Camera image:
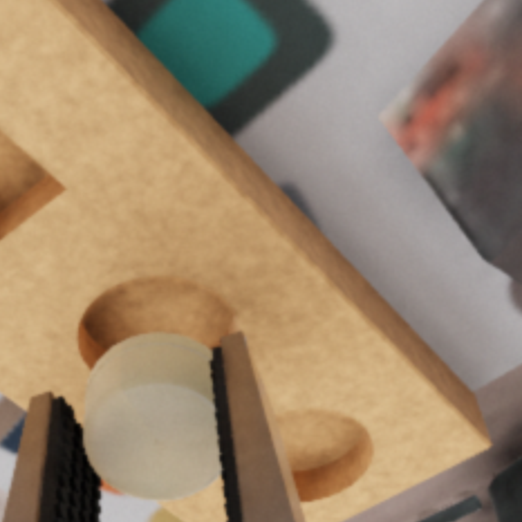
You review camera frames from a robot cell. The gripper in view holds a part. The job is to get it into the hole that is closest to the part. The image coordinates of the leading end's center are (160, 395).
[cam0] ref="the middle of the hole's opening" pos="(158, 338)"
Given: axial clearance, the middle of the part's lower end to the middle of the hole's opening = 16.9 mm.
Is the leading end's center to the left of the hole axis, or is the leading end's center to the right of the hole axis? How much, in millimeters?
0 mm

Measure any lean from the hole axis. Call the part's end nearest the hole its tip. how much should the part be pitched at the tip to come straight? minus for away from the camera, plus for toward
+14°

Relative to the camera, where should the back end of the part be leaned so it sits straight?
Away from the camera

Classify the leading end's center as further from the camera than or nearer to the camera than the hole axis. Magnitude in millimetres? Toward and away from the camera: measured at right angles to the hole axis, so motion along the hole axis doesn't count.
0 mm

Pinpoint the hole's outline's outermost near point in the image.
(156, 275)

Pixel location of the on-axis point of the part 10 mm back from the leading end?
(159, 423)

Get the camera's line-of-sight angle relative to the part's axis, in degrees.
32

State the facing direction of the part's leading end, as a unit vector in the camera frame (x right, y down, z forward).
[0.00, -0.49, 0.87]
